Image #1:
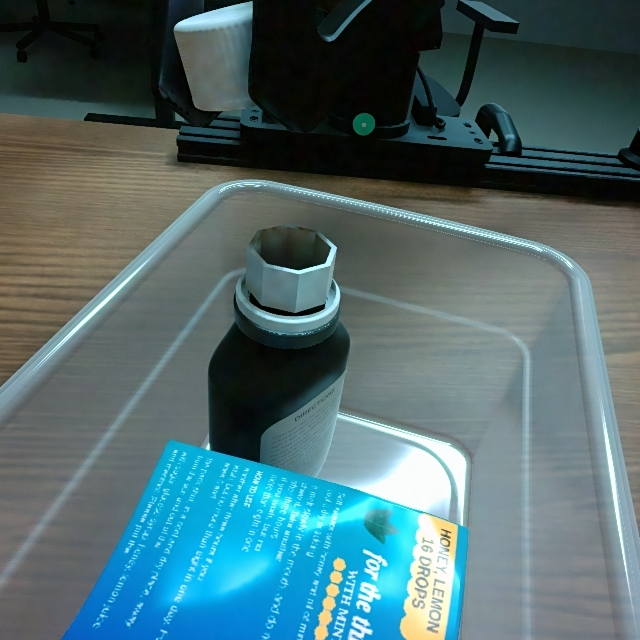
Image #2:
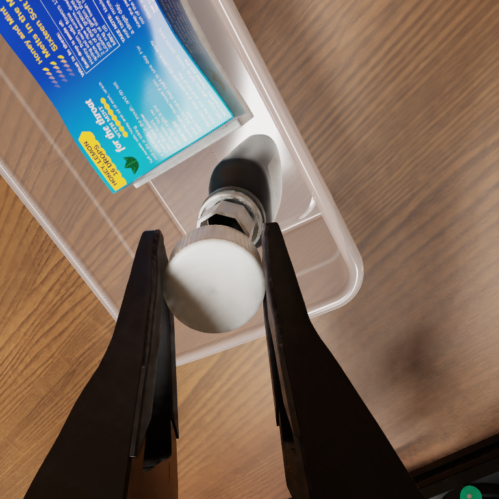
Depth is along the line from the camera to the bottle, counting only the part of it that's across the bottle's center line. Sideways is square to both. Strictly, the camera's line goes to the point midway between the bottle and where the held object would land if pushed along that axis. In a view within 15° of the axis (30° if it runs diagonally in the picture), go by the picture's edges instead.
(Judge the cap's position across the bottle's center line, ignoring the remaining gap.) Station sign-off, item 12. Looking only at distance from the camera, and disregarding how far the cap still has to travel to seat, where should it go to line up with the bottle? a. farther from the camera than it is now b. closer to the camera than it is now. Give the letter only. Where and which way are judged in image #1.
b
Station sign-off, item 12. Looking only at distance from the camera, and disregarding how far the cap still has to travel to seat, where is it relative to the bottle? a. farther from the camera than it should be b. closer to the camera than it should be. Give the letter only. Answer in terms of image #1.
a
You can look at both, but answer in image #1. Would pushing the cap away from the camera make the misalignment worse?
Yes
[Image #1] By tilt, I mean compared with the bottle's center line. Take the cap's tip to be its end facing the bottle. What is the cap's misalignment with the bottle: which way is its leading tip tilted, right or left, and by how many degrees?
Right, 16.8 degrees
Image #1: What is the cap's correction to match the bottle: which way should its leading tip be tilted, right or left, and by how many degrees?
Left, 16.8 degrees
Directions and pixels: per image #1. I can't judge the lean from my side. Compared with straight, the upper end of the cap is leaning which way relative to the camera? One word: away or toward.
away
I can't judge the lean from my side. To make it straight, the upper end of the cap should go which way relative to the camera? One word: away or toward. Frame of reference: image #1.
toward
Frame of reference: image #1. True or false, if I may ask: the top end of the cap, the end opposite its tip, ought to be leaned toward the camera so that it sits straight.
True
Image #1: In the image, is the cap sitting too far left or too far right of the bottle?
Left
